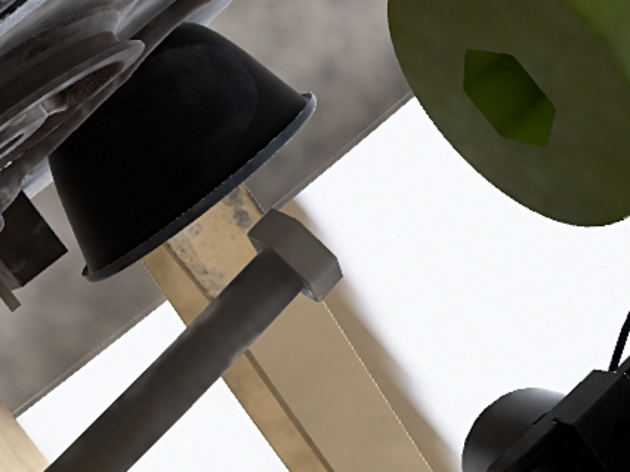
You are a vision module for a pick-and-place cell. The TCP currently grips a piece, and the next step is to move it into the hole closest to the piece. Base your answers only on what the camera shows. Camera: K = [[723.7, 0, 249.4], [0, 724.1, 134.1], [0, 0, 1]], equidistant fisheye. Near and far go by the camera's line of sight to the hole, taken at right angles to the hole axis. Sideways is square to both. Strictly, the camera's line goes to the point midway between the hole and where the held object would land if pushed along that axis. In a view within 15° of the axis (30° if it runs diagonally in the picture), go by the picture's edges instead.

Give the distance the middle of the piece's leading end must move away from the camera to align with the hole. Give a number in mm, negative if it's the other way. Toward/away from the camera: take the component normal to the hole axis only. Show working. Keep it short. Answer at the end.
Leading end at [306, 242], hole at [506, 98]
Gap along the axis ≈ 29.1 mm
Pushed straight in, it lands at [483, 86]
Its miss has a component of 9.7 px farther from the camera
Scale that way ≈ 4.27 px/mm
Offset = 9.7 / 4.27 = 2.3 mm
Answer: -2.3
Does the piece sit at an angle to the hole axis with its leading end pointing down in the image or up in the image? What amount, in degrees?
7° up
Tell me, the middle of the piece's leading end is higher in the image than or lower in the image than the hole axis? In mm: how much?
3.0 mm higher
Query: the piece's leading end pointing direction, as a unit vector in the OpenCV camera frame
[0.68, -0.68, 0.27]
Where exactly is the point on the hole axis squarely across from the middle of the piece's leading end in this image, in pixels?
[328, 260]
